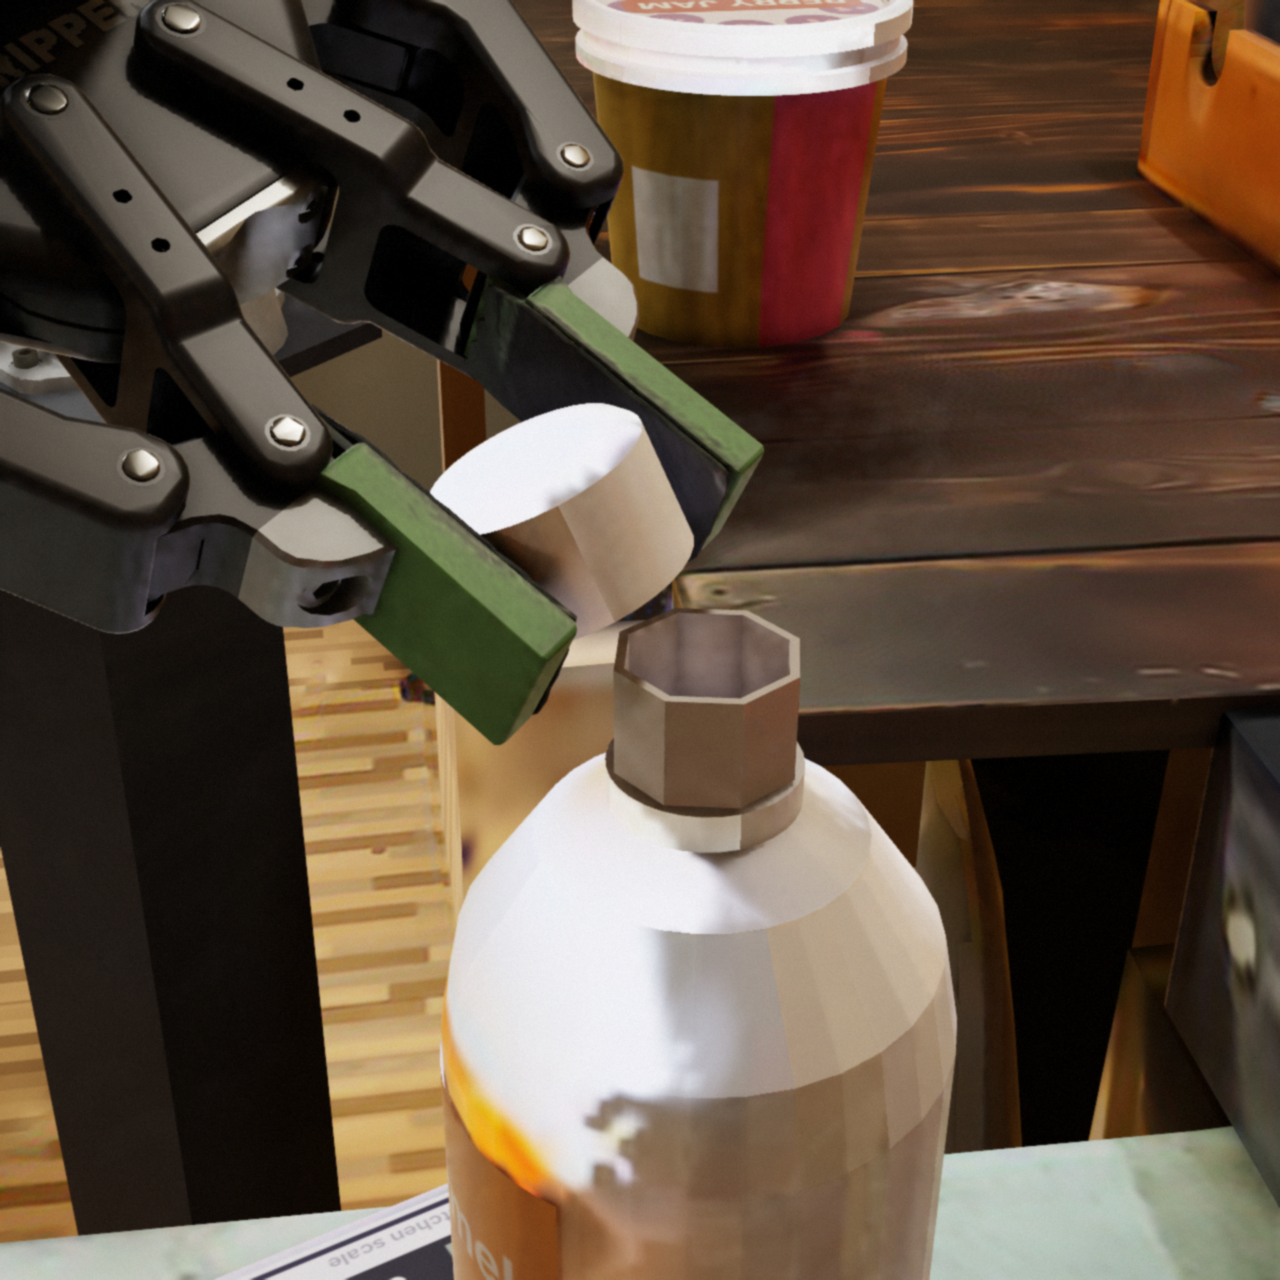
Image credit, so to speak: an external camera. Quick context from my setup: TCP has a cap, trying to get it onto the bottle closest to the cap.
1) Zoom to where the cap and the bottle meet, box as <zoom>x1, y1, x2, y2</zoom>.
<zoom>270, 240, 990, 960</zoom>
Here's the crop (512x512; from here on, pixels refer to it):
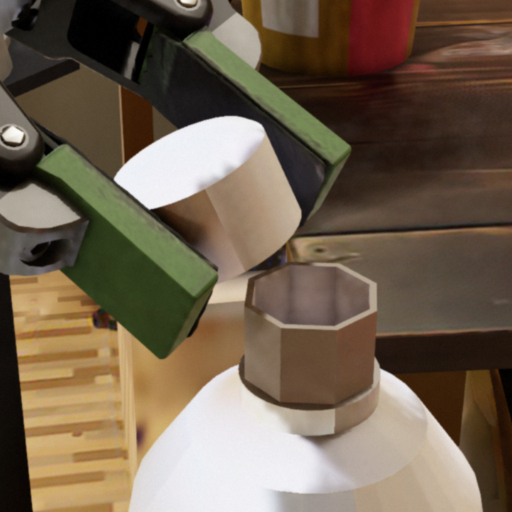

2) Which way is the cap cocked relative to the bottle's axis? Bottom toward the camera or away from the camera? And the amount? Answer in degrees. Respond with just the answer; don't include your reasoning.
toward, 2°

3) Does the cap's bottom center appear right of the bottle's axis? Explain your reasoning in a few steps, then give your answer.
Bottom at [224, 243], bottle at [311, 294]
Gap along the axis ≈ 8.3 mm
Pushed straight on, it lands at [224, 280]
Its miss has a component of 86.7 px left
Scale that way ≈ 5.04 px/mm
Offset = 86.7 / 5.04 = 17.2 mm
=> no

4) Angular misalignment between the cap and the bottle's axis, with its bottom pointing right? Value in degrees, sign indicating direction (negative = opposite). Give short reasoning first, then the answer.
Bottom at [224, 243]
20 mm back along its center line: [181, 157]
If it were straight, that would be at [223, 150]
The difference has a component of 41.8 px left
At about 5.26 px/mm, that's 41.8 / 5.26 = 7.9 mm
Its rear end leans asin(7.9 / 20) = 23° that way, so its bottom points right
=> 23

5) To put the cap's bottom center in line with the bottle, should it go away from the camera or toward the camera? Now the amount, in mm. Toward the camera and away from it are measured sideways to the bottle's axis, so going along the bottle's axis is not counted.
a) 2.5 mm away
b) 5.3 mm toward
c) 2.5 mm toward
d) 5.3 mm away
b
